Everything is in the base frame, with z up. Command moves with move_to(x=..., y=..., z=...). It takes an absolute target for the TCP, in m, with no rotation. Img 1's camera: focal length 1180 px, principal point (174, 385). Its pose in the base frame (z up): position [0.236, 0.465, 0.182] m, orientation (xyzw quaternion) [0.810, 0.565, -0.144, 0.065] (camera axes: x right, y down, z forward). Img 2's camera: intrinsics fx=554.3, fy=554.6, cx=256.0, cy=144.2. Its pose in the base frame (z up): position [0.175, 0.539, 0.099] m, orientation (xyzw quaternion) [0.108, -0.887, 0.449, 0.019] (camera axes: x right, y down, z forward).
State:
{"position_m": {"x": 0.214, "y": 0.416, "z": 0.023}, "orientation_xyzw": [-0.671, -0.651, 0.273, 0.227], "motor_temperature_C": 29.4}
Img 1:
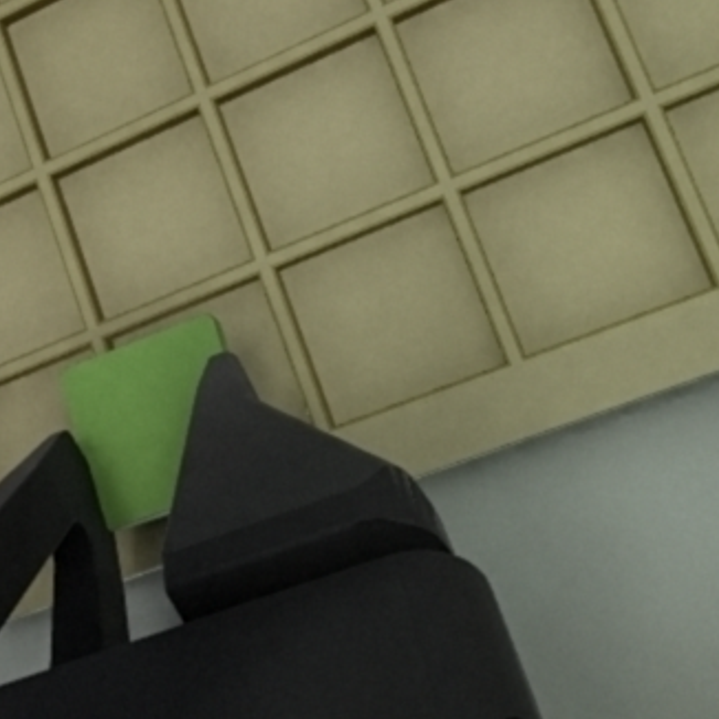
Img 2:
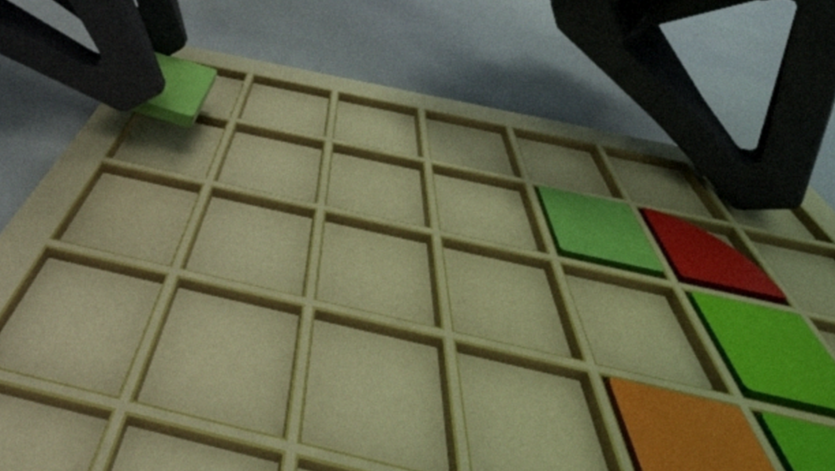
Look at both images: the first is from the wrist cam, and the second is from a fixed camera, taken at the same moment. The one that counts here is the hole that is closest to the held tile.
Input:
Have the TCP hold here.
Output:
move_to(x=0.214, y=0.416, z=0.023)
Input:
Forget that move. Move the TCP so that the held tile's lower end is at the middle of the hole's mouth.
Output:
move_to(x=0.209, y=0.421, z=0.012)
